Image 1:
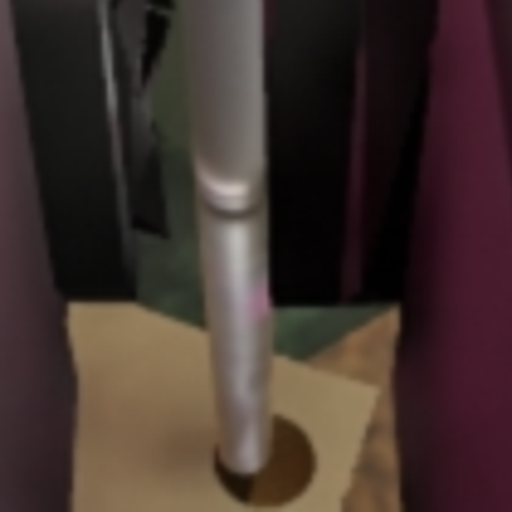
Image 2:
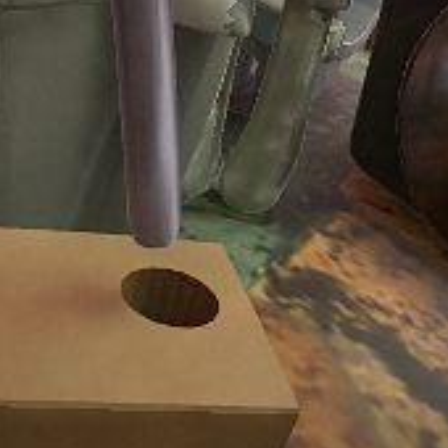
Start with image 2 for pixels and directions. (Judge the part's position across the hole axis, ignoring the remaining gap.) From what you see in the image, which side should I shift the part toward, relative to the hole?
The right
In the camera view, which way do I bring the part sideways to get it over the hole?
To the right
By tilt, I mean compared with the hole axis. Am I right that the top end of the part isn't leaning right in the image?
Yes
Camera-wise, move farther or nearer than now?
Farther
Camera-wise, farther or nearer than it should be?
Nearer
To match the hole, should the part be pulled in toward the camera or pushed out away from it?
Pushed out
